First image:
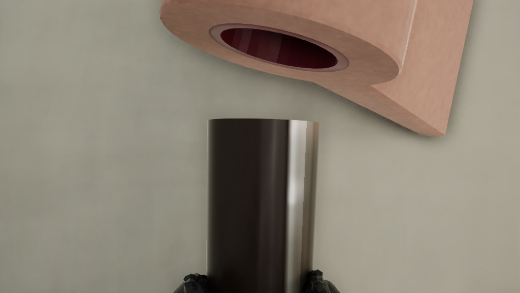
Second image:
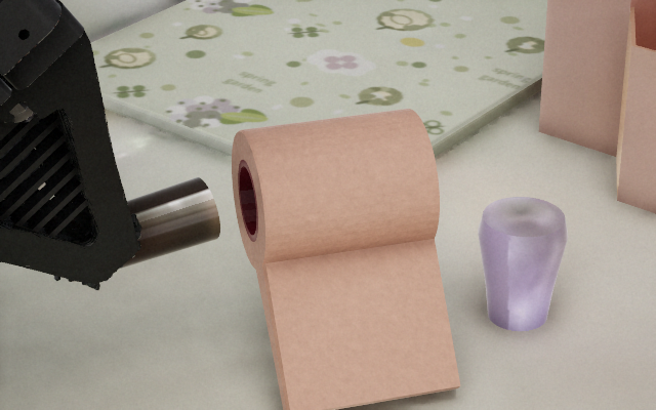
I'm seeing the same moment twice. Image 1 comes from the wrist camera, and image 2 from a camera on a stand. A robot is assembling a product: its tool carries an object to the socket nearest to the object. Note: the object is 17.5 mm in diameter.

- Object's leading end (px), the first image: [263, 122]
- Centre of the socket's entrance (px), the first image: [278, 49]
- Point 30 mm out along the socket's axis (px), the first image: [233, 237]
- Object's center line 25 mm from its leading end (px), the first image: [259, 283]
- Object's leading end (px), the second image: [206, 208]
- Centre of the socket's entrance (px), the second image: [248, 200]
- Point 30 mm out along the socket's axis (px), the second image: [138, 215]
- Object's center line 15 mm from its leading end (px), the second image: [155, 224]
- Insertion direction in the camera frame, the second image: [0.96, -0.13, 0.25]
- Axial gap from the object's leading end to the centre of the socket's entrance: 12 mm
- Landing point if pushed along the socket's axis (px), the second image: [248, 202]
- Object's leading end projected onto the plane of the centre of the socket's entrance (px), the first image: [280, 50]
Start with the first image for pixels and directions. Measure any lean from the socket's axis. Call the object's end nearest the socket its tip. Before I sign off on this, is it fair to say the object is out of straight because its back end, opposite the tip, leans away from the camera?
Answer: Yes
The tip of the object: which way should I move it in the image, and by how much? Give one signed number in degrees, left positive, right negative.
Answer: -12°
